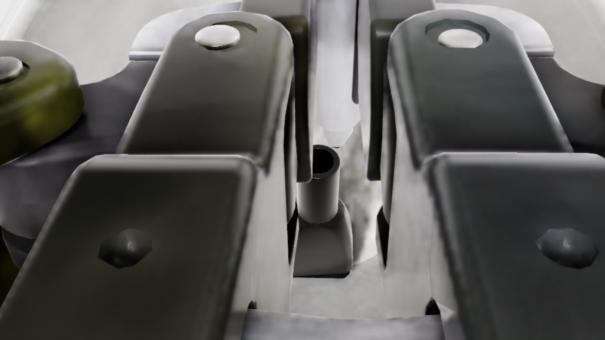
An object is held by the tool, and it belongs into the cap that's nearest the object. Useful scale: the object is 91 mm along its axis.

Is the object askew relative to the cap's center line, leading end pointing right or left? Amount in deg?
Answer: Right, 1 degree
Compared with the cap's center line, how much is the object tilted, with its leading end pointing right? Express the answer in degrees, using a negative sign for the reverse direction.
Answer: +1
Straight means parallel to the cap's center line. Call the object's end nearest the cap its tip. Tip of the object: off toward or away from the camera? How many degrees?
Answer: Away, 12°
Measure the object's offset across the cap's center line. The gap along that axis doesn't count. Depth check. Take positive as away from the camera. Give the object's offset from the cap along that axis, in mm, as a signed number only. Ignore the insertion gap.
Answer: -3.0
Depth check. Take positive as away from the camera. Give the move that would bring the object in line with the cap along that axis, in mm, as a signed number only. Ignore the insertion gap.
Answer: +3.0
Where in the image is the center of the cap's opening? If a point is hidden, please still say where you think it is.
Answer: (317, 160)
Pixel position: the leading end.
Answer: (336, 147)
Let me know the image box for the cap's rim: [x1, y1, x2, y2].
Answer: [301, 148, 334, 173]
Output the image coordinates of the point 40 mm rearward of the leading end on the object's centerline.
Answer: (338, 34)
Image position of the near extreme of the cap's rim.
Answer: (317, 173)
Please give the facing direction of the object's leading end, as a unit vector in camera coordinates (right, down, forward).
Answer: [0.03, 0.44, 0.90]
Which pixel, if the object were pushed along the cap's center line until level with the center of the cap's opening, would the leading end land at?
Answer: (335, 171)
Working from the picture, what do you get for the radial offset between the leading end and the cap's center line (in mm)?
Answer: 5.0 mm
